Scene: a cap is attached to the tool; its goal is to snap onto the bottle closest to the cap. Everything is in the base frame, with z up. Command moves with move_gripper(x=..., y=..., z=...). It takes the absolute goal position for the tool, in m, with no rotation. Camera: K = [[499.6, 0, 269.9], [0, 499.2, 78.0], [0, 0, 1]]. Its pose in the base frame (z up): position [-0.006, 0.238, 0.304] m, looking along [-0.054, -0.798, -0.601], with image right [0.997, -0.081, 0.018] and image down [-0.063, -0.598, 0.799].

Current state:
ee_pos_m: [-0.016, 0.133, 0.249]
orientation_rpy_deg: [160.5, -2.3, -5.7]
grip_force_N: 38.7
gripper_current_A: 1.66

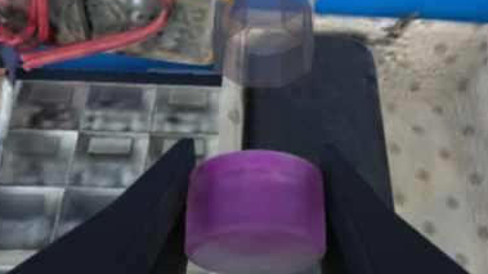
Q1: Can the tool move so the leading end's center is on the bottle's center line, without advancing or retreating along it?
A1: move_gripper(x=-0.013, y=0.147, z=0.249)

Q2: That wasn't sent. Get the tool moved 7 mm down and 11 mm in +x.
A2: move_gripper(x=-0.005, y=0.133, z=0.242)
